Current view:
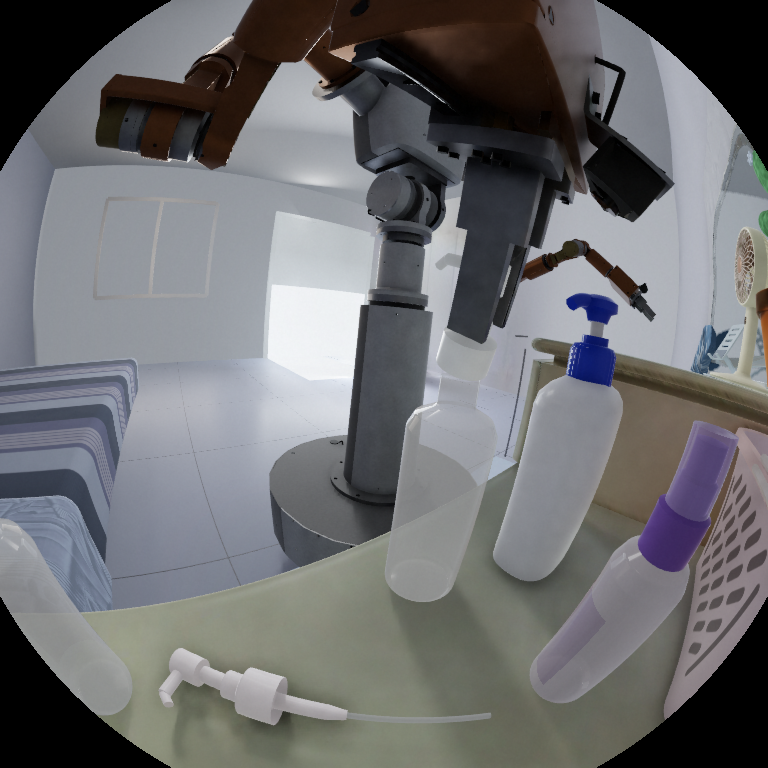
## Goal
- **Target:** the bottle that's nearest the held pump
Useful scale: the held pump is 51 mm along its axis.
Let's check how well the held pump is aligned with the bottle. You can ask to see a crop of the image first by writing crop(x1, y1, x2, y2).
crop(400, 330, 510, 440)
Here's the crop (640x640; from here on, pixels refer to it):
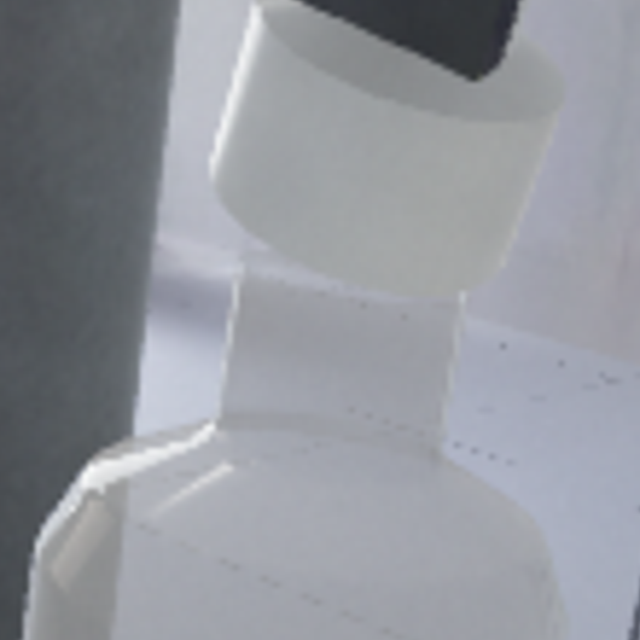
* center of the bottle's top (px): (328, 436)
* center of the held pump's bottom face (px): (359, 210)
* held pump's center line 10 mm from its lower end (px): (390, 99)
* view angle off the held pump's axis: 64°
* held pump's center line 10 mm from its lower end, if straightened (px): (376, 86)
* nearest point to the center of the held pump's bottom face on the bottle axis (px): (362, 212)
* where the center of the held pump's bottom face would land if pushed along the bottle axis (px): (325, 433)
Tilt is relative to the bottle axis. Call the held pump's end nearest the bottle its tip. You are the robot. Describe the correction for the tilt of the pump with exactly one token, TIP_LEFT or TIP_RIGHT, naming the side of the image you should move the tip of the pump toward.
TIP_RIGHT
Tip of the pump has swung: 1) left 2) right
1
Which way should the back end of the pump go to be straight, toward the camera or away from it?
Away from the camera, by 19°.
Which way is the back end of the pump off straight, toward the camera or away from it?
Toward the camera, by 19°.
